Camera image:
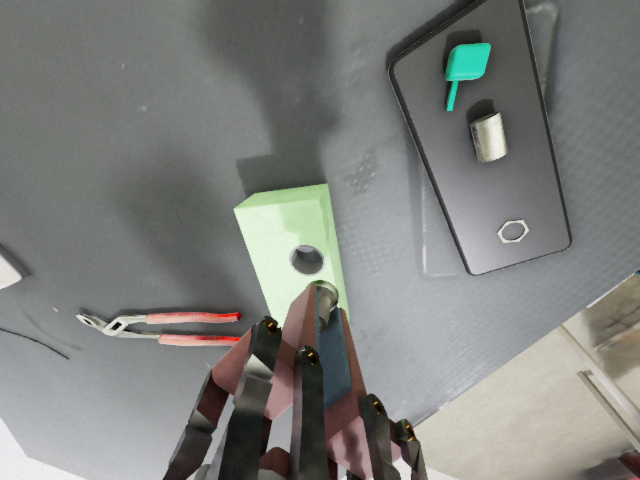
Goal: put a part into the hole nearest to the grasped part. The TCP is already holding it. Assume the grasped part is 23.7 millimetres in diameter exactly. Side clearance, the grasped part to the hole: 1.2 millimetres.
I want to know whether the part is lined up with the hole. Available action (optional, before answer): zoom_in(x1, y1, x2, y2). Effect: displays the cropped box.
zoom_in(270, 210, 410, 350)
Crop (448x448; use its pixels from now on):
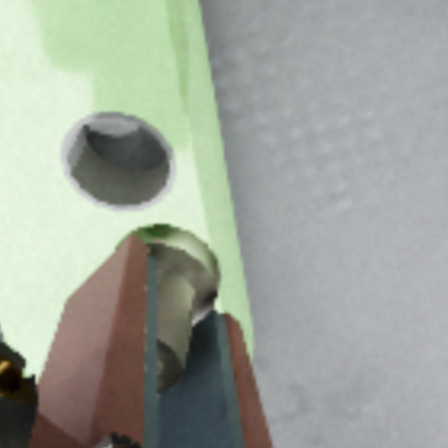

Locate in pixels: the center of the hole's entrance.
[117, 163]

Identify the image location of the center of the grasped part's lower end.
[166, 268]

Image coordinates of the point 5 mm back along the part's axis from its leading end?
[162, 283]

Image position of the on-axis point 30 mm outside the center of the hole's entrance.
[87, 239]

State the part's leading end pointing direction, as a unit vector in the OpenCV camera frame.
[0.19, -0.46, 0.87]

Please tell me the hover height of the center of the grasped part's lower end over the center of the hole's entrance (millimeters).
28.7 mm

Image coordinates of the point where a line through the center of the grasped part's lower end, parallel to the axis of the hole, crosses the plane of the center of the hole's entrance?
[185, 192]

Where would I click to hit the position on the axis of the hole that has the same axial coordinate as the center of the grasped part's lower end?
[89, 235]
